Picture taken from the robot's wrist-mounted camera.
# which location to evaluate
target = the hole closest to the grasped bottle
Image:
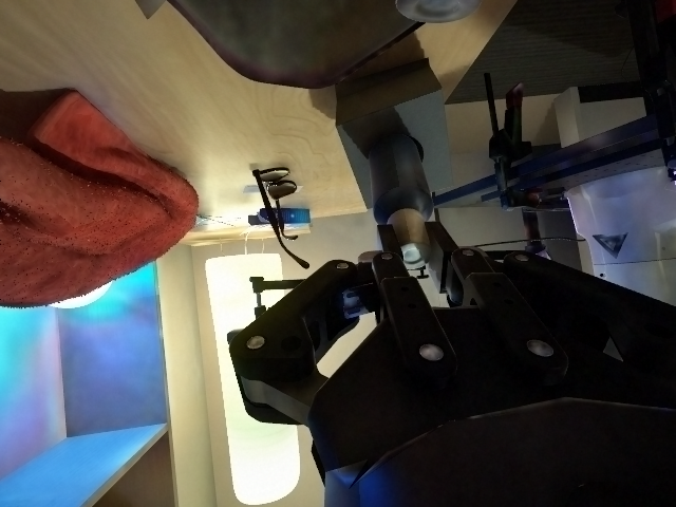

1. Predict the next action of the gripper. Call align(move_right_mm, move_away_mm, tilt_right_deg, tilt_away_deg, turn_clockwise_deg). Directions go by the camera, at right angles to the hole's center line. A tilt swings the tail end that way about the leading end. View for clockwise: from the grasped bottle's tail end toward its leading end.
align(2.9, 5.8, -1, 1, 0)
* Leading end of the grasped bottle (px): (392, 155)
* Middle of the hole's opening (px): (397, 158)
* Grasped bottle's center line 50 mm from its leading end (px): (401, 194)
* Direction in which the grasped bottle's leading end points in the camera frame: [0.01, -0.71, 0.70]
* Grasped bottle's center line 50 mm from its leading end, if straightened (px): (400, 195)
